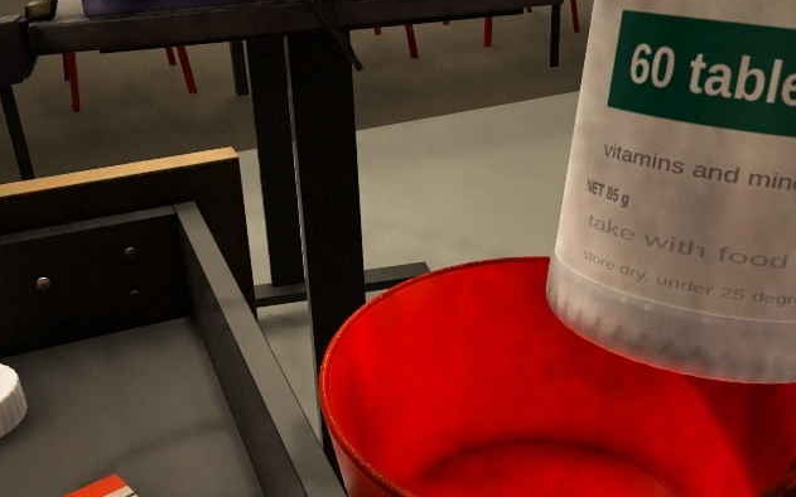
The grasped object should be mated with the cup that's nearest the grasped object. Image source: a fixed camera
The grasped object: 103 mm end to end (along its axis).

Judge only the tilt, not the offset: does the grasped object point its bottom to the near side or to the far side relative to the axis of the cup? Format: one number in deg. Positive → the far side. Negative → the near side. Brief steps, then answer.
If it were straight, the grasped object would be seen about 59° from end-on
It's seen about 73° from end-on
Its upper end leans 73 - 59 = 14° to the far side, so its bottom points to the near side
Answer: -14
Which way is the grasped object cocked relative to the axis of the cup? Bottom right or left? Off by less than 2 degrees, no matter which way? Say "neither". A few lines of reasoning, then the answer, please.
Bottom at [689, 331]
50 mm back along its center line: [745, 51]
If it were straight, that would be at [717, 60]
The difference has a component of 33.3 px right
At about 6.49 px/mm, that's 33.3 / 6.49 = 5.1 mm
Its upper end leans asin(5.1 / 50) = 6° that way, so its bottom points left
Answer: left
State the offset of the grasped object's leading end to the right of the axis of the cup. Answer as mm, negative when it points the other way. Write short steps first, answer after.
Bottom at [689, 331], cup at [557, 370]
Gap along the axis ≈ 12.5 mm
Pushed straight in, it lands at [683, 388]
Its miss has a component of 126.7 px right
Scale that way ≈ 5.42 px/mm
Offset = 126.7 / 5.42 = 23.4 mm
Answer: 23.4
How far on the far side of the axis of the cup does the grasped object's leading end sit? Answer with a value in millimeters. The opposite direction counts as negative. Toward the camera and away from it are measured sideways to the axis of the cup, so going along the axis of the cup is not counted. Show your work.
Bottom at [689, 331], cup at [557, 370]
Gap along the axis ≈ 12.5 mm
Pushed straight in, it lands at [683, 388]
Its miss has a component of 5.9 px to the near side
Scale that way ≈ 2.99 px/mm
Offset = 5.9 / 2.99 = 2.0 mm
Answer: -2.0
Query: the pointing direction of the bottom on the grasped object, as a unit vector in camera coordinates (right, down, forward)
[-0.11, 0.96, 0.26]
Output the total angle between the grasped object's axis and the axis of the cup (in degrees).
14
